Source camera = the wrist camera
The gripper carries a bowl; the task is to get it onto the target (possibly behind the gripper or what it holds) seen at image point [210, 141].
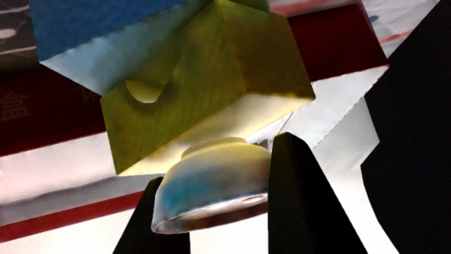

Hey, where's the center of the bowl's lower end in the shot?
(213, 149)

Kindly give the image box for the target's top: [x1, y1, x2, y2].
[114, 91, 319, 177]

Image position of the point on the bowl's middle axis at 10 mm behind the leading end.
(221, 182)

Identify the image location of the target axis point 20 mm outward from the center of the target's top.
(229, 208)

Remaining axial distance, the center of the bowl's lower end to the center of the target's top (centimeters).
0.3 cm

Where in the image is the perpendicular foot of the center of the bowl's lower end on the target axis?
(213, 151)

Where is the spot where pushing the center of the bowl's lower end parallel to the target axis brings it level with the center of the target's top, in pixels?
(211, 138)

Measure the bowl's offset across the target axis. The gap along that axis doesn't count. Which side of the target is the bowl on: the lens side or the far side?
the lens side

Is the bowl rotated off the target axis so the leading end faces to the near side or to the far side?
far side

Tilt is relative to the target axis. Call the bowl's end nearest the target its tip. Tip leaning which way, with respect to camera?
Away from the camera.

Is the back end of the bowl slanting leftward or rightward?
It slants leftward.

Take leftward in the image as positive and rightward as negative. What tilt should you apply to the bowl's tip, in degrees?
2.5°
